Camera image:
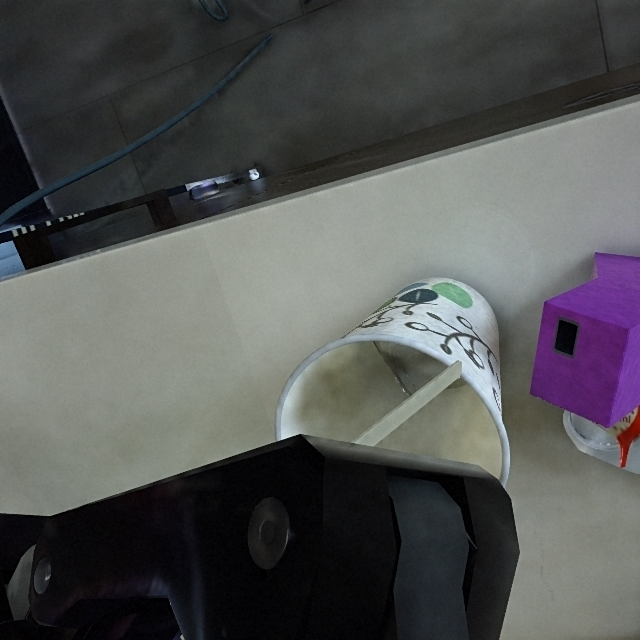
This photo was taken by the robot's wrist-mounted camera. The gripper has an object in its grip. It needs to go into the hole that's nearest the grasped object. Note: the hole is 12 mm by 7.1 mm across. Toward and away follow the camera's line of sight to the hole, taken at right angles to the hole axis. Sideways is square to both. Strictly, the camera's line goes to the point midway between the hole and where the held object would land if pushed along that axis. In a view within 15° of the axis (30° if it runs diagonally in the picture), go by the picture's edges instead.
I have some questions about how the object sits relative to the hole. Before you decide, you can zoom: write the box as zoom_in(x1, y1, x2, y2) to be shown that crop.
zoom_in(350, 250, 630, 530)
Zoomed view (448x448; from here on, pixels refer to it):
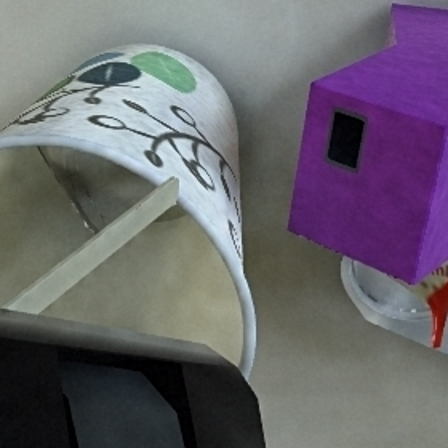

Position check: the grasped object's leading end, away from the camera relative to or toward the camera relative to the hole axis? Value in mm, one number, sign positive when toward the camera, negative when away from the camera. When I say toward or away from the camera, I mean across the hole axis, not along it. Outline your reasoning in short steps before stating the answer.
Leading end at (176, 187), hole at (345, 140)
Gap along the axis ≈ 48.9 mm
Pushed straight in, it lands at (307, 123)
Its miss has a component of 24.5 px away from the camera
Scale that way ≈ 3.73 px/mm
Offset = 24.5 / 3.73 = 6.6 mm
So: -6.6

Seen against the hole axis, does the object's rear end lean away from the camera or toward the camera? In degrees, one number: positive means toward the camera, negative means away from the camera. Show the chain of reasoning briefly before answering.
If it were straight, the object would be seen about 43° from end-on
It's seen about 37° from end-on
Its rear end leans 43 - 37 = 6° toward the camera, so its leading end points away from the camera
So: 6

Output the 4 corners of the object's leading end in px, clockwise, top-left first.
(175, 173), (180, 175), (178, 200), (173, 198)

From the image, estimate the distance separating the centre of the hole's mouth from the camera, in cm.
24.8 cm

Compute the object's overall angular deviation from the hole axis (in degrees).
10°
